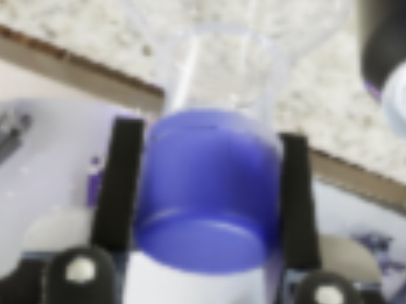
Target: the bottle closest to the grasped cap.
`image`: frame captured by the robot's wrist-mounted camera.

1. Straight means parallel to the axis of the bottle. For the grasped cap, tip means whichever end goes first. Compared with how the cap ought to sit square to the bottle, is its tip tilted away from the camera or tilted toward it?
Toward it
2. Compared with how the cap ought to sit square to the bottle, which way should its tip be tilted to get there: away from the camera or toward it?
Away from the camera
